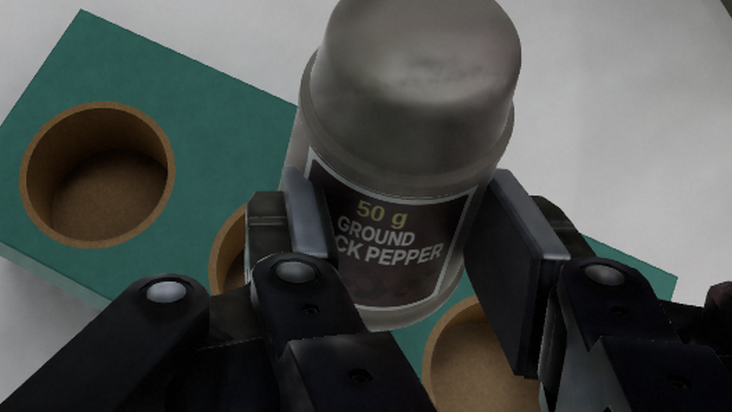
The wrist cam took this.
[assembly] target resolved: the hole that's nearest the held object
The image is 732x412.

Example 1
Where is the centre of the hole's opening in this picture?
(291, 269)

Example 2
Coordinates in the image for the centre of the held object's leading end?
(364, 238)

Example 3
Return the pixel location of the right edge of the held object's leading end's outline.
(463, 240)

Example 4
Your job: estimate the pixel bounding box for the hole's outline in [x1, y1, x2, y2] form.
[216, 197, 367, 346]

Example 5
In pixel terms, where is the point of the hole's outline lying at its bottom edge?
(293, 346)

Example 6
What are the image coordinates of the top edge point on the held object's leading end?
(355, 156)

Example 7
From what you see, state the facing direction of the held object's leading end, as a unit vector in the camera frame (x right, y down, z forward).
[-0.03, 0.60, 0.80]

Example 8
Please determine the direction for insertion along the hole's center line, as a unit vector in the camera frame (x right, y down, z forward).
[0.04, 0.42, 0.91]

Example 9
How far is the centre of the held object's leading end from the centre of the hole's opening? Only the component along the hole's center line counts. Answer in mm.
Hard to tell from nearly end-on: roughly 65 to 95 mm. A look from the side would help.

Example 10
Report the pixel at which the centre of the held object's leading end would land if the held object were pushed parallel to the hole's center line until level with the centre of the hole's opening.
(338, 318)

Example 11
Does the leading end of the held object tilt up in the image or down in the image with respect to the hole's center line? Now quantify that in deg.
12 deg down

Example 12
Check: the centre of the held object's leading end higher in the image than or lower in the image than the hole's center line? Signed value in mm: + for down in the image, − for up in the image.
16

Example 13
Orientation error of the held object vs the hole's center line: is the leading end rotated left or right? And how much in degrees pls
4 deg left

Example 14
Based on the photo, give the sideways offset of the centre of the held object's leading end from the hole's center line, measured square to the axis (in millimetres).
21

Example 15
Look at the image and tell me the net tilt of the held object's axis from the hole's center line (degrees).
13
